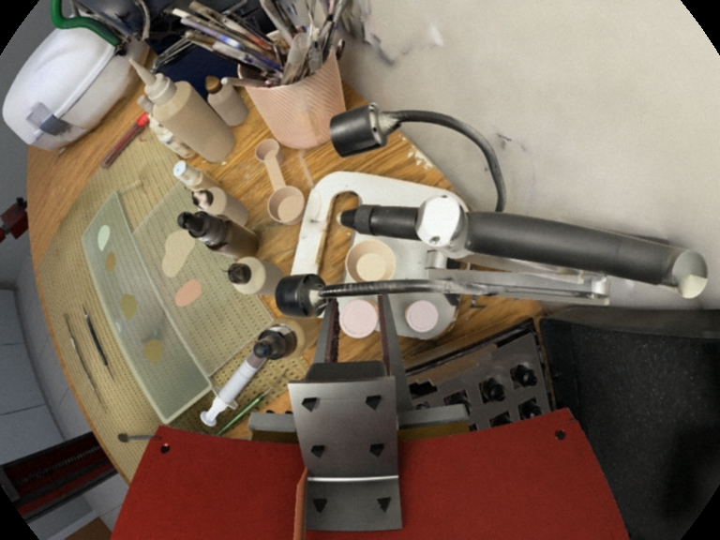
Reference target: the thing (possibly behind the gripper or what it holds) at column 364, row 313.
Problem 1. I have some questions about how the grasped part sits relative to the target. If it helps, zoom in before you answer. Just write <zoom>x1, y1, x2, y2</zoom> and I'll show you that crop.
<zoom>310, 260, 410, 360</zoom>
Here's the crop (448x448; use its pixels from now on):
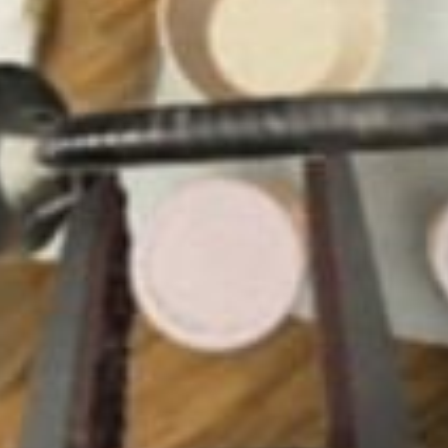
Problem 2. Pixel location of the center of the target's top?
[246, 241]
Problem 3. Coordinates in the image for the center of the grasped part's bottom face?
[218, 265]
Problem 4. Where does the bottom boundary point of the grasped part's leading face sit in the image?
[217, 351]
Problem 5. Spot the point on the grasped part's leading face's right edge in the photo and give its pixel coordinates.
[305, 265]
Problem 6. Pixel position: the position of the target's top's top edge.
[246, 175]
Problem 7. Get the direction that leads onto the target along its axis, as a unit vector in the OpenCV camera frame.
[0.06, 0.10, 0.99]
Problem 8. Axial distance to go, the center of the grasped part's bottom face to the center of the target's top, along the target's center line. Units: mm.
Unclear when looking along the axis: probably 24 to 46 mm. A look from the side would help.
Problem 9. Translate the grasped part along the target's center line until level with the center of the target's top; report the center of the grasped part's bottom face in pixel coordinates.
[231, 251]
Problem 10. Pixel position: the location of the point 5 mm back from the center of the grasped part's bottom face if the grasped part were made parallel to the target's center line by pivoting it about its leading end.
[216, 268]
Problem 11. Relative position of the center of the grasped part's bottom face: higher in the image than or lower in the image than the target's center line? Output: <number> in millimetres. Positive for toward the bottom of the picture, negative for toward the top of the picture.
2
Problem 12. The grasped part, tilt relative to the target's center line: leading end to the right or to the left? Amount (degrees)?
Unclear from this view: somewhere between 14° left and 14° right. A closer look or another angle would help.
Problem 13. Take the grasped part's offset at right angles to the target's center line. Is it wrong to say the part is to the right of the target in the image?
Yes
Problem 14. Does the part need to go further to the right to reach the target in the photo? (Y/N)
Y
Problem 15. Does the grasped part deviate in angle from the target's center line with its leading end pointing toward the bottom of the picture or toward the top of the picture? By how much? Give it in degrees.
Hard to tell from this view: somewhere between 3° up and 26° down. A closer look or another angle would help.
